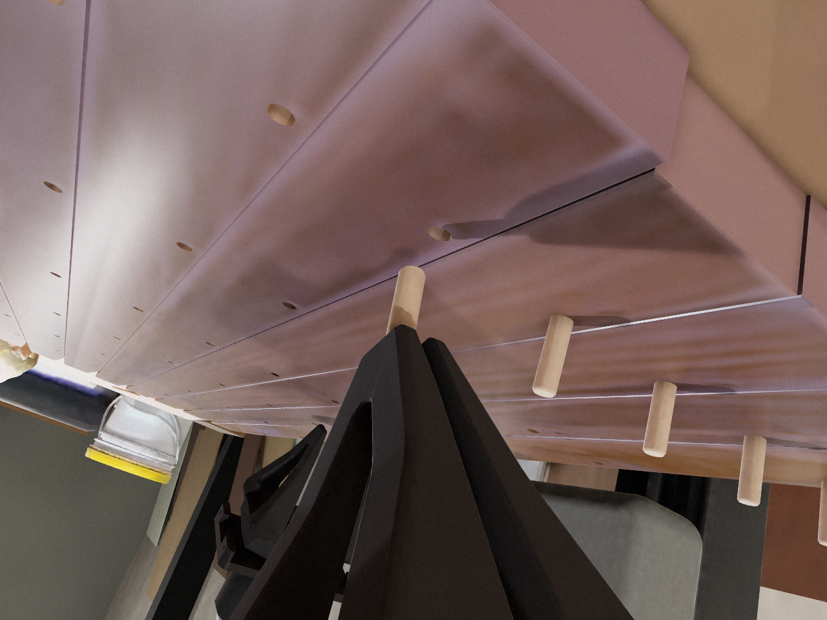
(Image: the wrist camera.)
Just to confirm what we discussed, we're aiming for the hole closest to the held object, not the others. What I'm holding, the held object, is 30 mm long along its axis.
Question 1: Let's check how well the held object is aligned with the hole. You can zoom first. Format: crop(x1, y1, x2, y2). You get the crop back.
crop(350, 210, 490, 350)
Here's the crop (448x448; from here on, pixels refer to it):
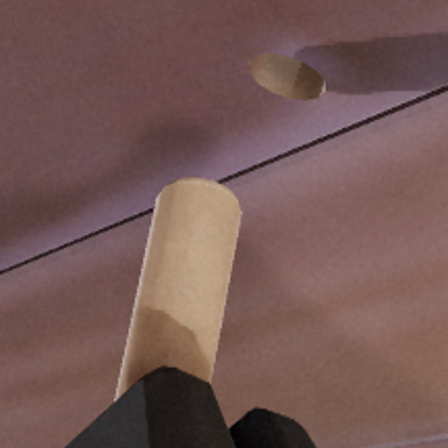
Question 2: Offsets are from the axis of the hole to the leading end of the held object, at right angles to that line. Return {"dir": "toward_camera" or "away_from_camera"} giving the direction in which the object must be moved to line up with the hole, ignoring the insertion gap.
{"dir": "toward_camera"}
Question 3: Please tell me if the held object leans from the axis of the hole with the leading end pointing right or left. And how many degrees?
Left, 8.2°
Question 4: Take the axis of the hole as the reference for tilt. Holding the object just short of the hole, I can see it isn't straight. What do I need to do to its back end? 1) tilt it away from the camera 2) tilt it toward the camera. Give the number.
1
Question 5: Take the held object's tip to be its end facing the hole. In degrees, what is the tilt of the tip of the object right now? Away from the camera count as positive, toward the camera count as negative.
+5.1°
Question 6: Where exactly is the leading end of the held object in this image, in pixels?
(201, 195)
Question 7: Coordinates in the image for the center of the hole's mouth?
(286, 77)
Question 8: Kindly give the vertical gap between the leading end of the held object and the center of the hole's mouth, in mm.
9 mm
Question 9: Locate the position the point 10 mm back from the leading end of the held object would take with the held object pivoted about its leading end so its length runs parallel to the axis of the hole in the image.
(151, 328)
